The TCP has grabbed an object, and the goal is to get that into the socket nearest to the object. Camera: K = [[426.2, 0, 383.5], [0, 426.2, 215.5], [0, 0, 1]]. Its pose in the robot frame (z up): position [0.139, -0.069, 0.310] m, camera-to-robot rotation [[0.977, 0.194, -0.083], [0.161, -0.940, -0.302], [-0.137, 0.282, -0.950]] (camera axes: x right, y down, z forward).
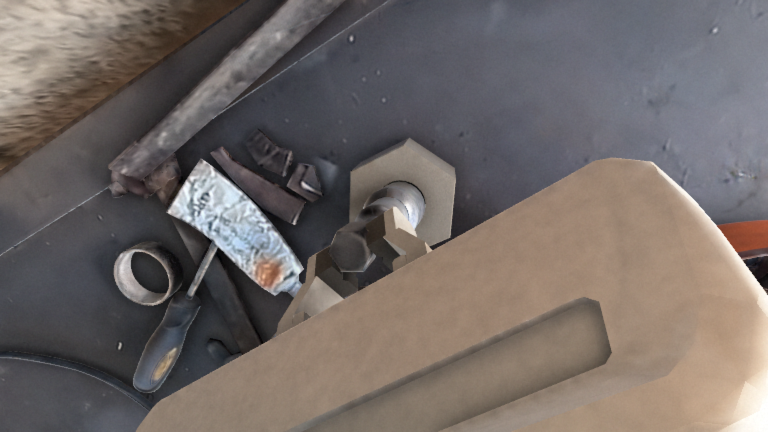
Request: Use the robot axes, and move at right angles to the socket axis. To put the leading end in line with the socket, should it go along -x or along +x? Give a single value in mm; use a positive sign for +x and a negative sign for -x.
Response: -0.3

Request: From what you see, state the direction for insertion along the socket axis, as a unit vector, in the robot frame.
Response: [0.00, 0.00, -1.00]

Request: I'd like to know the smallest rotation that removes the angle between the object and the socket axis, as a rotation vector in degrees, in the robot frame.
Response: [4, 6, 0]

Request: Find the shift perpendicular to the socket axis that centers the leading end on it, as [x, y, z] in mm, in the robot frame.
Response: [-0.3, 0.1, 0.0]

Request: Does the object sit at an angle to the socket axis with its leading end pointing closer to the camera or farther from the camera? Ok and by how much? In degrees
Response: 3° farther

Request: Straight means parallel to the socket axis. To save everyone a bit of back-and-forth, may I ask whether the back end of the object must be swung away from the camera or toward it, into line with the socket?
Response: Away
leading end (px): (400, 206)
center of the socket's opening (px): (400, 204)
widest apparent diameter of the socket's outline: 50 px
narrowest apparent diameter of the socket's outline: 48 px
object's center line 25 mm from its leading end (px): (392, 213)
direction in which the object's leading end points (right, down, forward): [0.22, -0.19, 0.96]
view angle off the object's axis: 15°
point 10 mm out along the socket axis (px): (398, 208)
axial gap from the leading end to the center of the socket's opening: 3.1 mm
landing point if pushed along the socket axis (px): (401, 205)
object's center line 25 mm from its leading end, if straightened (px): (396, 217)
